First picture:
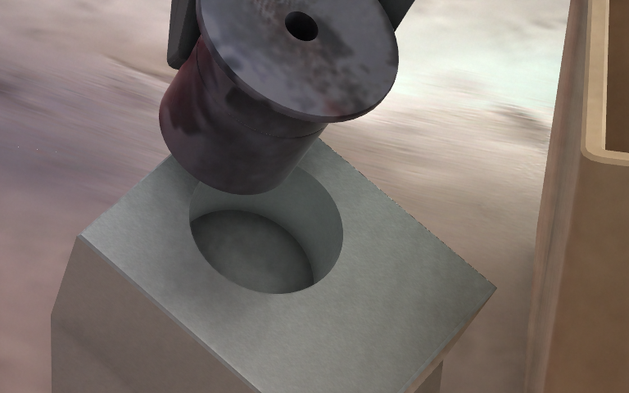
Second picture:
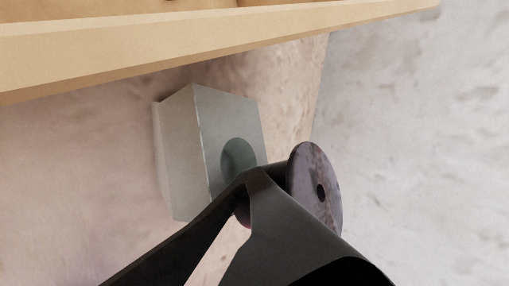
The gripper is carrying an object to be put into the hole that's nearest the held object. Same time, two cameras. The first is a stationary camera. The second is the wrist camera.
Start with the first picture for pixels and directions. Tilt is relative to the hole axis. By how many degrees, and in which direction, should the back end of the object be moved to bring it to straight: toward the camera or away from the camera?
5°, toward the camera
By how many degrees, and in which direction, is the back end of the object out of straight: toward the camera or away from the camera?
5°, away from the camera
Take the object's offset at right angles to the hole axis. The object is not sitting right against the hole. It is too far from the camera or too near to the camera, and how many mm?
Too far from the camera, by 12 mm.
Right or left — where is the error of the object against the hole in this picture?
Left
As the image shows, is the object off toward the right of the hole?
No
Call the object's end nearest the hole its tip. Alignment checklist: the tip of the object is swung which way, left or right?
left
